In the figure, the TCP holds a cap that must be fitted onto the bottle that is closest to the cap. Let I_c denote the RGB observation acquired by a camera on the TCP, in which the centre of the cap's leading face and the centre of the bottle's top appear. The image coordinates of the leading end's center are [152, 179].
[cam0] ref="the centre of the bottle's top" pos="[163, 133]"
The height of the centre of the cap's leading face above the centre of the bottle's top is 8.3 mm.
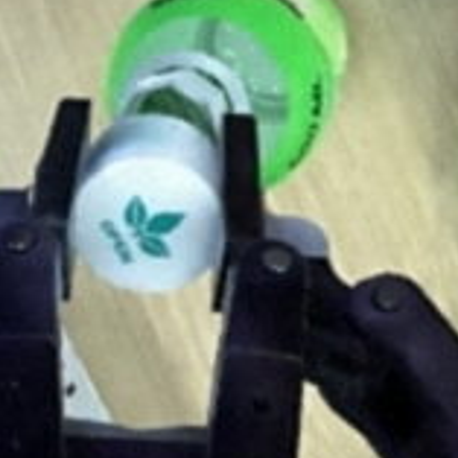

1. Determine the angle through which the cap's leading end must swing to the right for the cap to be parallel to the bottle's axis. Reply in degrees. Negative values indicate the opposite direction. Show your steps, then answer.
Leading end at [152, 179]
20 mm back along its center line: [148, 227]
If it were straight, that would be at [124, 206]
The difference has a component of 22.2 px to the right
At about 5.15 px/mm, that's 22.2 / 5.15 = 4.3 mm
Its tail end leans asin(4.3 / 20) = 12° that way, so its leading end points to the left
So: +12

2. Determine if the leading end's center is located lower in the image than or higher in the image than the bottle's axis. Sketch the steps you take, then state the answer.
Leading end at [152, 179], bottle at [163, 133]
Gap along the axis ≈ 8.3 mm
Pushed straight on, it lands at [162, 169]
Its miss has a component of 36.2 px toward the bottom of the picture
Scale that way ≈ 4.48 px/mm
Offset = 36.2 / 4.48 = 8.1 mm
So: lower

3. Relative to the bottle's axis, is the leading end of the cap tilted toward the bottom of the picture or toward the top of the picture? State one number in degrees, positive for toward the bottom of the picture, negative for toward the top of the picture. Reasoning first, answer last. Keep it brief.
Leading end at [152, 179]
20 mm back along its center line: [148, 227]
If it were straight, that would be at [124, 206]
The difference has a component of 21.0 px toward the bottom of the picture
At about 5.11 px/mm, that's 21.0 / 5.11 = 4.1 mm
Its tail end leans asin(4.1 / 20) = 12° that way, so its leading end points toward the top of the picture
So: -12
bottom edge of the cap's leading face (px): [154, 240]
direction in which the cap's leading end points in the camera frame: [-0.05, -0.39, 0.92]
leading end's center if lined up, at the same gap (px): [153, 141]
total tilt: 17 degrees
